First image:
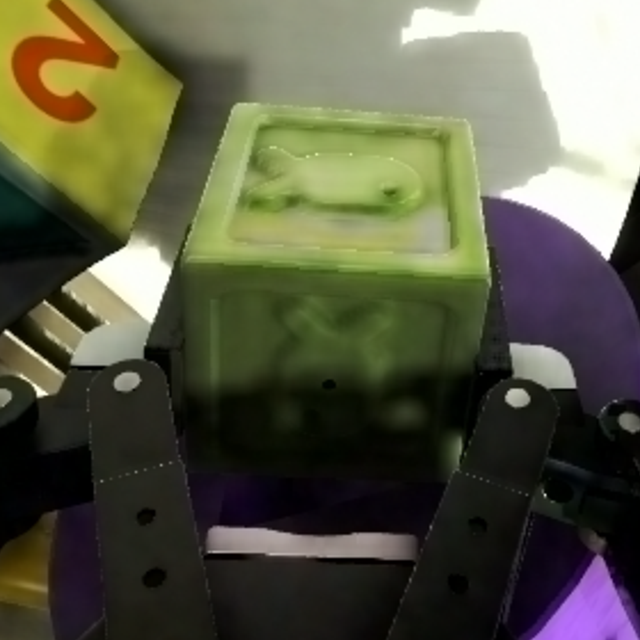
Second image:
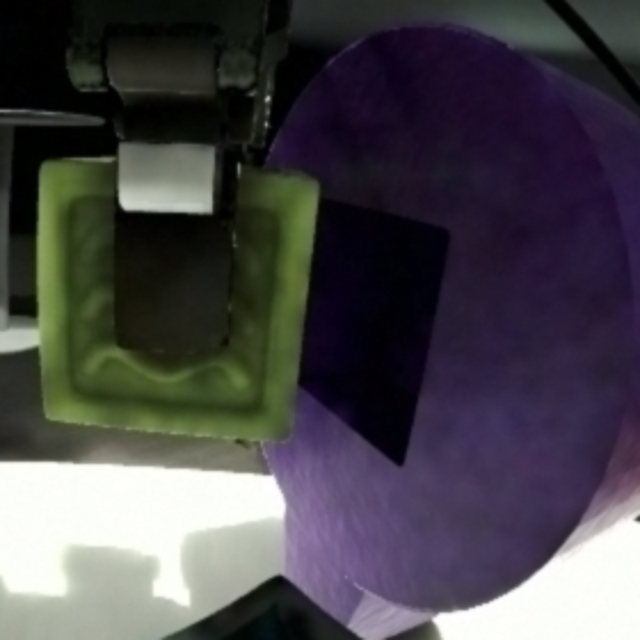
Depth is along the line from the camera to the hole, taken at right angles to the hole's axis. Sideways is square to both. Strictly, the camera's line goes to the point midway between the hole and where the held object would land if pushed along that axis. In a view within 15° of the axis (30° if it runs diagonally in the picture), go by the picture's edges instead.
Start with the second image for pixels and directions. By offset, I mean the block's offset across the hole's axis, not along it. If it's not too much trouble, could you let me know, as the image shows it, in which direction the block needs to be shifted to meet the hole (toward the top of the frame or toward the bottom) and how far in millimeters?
Toward the bottom of the frame, 7.6 mm
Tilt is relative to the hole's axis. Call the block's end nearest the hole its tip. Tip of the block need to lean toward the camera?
No
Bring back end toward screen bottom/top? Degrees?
Toward screen bottom, 6°
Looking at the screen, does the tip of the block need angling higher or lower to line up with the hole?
Higher
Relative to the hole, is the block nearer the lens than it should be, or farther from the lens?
Farther
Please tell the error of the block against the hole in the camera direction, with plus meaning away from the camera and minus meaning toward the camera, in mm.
+2.2 mm
